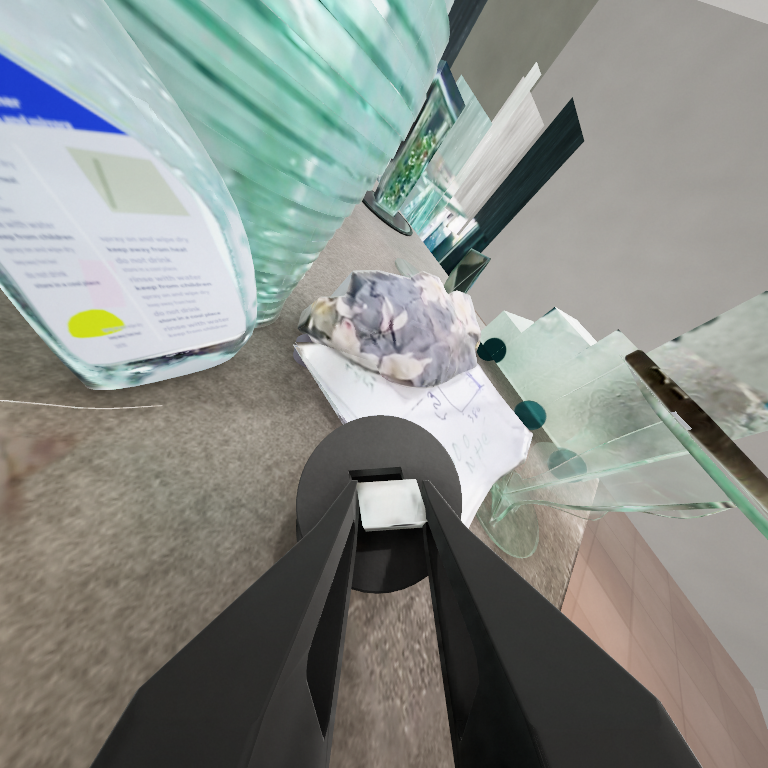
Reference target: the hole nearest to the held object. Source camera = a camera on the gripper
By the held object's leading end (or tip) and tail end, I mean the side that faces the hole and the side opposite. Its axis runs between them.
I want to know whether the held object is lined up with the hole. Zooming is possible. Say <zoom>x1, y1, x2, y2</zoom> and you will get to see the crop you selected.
<zoom>330, 440, 490, 600</zoom>
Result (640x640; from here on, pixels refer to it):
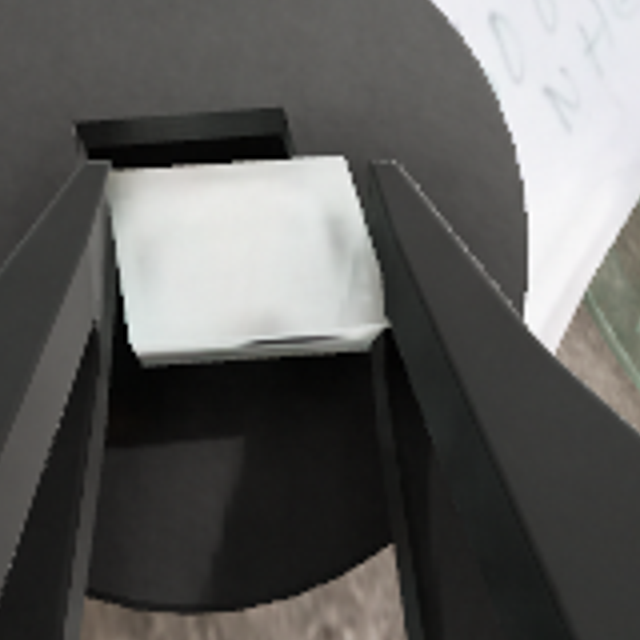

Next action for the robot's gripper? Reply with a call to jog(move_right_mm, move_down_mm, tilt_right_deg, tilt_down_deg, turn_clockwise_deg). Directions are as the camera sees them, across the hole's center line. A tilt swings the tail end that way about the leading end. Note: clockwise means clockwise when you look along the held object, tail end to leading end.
jog(-5.6, -9.9, -1, 1, 0)

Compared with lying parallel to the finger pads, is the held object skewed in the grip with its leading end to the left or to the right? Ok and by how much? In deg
0 degrees

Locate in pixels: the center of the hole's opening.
(194, 187)

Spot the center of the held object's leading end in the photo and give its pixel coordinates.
(243, 279)

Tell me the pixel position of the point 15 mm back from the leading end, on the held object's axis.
(244, 249)

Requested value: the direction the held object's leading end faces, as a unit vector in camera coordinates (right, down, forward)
[0.01, 0.60, 0.80]

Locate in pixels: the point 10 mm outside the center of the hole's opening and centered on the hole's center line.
(189, 163)

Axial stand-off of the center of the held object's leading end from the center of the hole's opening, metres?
Unclear when looking along the axis: roughly 0.000 to 0.005 m. A side view would settle it.

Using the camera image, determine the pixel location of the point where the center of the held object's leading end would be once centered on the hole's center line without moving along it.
(193, 185)

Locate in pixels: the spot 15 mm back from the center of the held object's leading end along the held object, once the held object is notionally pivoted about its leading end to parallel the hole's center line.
(241, 251)

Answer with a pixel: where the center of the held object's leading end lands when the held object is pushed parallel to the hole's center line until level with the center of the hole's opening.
(243, 280)

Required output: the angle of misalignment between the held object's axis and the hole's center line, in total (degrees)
2 degrees
